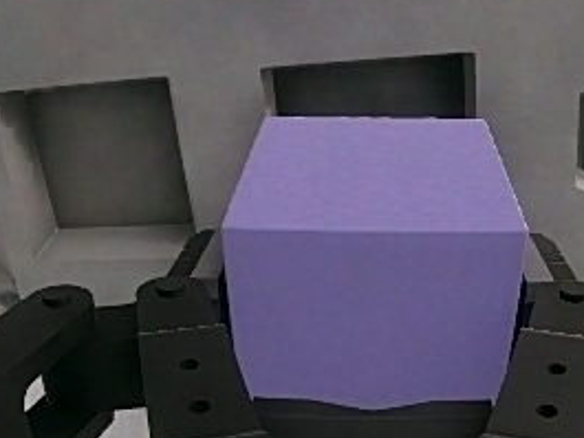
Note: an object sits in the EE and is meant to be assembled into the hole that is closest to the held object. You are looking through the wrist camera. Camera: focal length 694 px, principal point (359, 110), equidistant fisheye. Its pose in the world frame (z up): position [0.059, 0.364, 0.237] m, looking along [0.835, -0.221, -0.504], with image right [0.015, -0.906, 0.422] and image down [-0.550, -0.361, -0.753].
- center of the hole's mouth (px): (374, 158)
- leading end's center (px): (373, 214)
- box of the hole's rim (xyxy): [259, 51, 477, 253]
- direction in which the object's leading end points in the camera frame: [0.02, -0.35, 0.94]
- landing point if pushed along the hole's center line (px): (372, 196)
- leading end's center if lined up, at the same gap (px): (376, 174)

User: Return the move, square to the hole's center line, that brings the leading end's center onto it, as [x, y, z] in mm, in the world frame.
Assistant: [2.5, 3.9, 9.5]

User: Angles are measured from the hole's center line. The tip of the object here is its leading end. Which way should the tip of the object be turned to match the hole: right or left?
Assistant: Left

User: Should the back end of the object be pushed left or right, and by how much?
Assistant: Right, 2°

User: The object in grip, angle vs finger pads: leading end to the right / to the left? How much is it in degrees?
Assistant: 0°

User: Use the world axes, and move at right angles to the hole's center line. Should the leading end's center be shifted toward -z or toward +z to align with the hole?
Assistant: +z

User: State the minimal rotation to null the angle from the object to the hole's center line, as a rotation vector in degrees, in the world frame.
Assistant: [0, 2, 1]

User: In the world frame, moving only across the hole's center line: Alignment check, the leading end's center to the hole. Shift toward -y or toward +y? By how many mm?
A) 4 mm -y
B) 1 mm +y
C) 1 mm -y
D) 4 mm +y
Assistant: D

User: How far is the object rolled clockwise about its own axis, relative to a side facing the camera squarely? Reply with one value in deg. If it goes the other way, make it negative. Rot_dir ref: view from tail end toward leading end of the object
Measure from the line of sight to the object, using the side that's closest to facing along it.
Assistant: 1

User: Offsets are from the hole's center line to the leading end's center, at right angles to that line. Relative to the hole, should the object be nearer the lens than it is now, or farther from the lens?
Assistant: Nearer

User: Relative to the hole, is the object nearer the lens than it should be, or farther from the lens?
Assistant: Farther

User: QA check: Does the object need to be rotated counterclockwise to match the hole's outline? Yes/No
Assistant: Yes

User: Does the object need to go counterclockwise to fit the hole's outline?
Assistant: Yes

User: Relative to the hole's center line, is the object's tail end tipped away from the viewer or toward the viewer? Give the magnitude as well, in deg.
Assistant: 1° away
